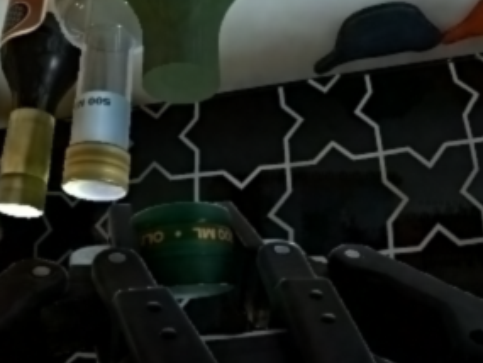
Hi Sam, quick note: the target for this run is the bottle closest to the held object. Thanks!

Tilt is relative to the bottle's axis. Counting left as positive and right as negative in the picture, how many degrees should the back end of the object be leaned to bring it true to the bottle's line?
6.5°
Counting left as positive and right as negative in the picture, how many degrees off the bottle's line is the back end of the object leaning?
-6.5°
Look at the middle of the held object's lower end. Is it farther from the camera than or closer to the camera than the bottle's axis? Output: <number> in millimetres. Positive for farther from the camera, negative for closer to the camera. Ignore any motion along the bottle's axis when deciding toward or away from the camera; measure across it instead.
9
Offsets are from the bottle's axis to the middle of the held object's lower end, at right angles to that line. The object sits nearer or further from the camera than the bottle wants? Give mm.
Further, 9 mm.
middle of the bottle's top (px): (181, 84)
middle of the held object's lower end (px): (179, 216)
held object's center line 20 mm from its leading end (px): (183, 282)
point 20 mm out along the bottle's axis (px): (180, 142)
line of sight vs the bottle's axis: 58.9 deg
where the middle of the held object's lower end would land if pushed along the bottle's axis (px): (182, 99)
